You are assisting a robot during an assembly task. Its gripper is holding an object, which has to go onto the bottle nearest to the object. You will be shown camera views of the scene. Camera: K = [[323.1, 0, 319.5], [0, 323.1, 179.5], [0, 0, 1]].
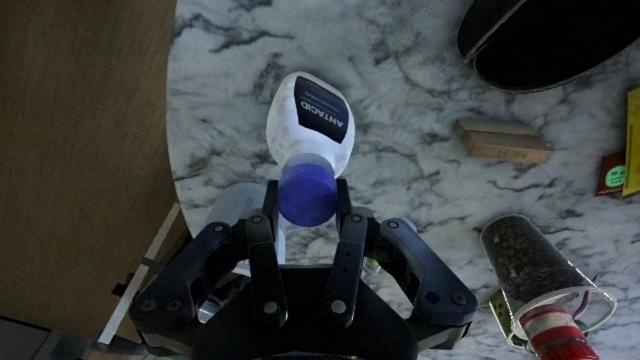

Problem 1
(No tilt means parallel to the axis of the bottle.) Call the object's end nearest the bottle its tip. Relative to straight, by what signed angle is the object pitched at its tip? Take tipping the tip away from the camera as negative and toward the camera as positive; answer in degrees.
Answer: -5°
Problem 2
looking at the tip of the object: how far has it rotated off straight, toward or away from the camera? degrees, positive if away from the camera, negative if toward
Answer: +5°
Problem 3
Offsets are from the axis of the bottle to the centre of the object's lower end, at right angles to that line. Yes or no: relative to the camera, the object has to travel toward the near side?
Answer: Yes
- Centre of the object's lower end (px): (307, 189)
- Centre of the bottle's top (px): (307, 175)
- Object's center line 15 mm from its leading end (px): (307, 203)
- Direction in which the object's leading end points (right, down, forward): [-0.02, -0.52, 0.85]
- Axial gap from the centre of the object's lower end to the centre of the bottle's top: 7.1 mm
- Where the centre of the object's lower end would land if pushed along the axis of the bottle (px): (308, 183)
